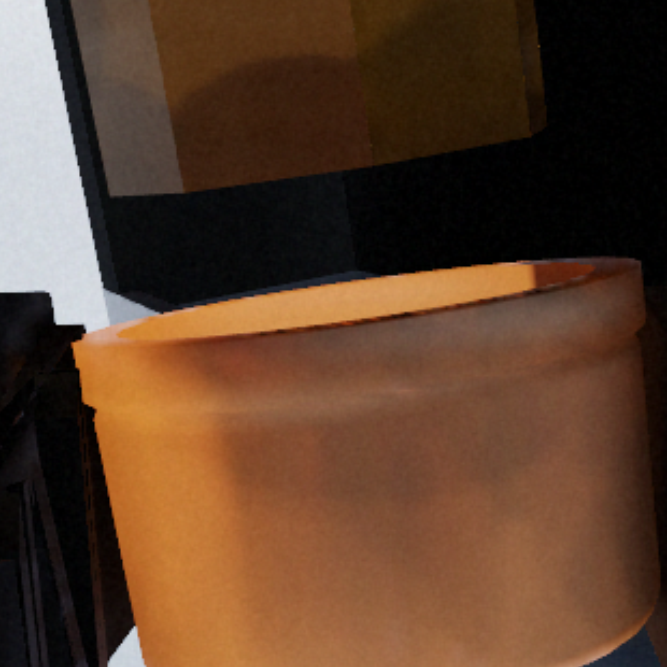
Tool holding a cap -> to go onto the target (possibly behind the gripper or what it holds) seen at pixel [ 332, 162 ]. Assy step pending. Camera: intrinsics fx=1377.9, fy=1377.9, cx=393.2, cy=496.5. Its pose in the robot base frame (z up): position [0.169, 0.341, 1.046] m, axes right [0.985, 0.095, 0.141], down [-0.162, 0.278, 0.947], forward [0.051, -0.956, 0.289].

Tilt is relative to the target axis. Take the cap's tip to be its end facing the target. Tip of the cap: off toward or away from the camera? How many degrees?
Away, 4°

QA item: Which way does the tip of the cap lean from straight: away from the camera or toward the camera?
The tip leans 4° away from the camera.

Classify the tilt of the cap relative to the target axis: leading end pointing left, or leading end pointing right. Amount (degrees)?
0°

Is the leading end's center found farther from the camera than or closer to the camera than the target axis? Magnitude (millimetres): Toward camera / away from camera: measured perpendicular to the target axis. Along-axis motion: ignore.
Unclear from this view: somewhere between 13.0 mm closer and 3.0 mm closer. I'd look again from closer, or from another side.

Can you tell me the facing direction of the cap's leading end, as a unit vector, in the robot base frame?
[0.01, -0.07, -1.00]

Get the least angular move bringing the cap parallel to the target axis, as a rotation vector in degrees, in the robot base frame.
[4, 1, 0]

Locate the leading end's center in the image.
(355, 298)

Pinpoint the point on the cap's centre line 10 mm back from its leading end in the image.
(380, 474)

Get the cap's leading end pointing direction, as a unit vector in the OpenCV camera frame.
[-0.14, -0.97, -0.22]

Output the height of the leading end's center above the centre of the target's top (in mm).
7.0

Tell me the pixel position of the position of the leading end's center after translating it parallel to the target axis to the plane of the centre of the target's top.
(336, 168)
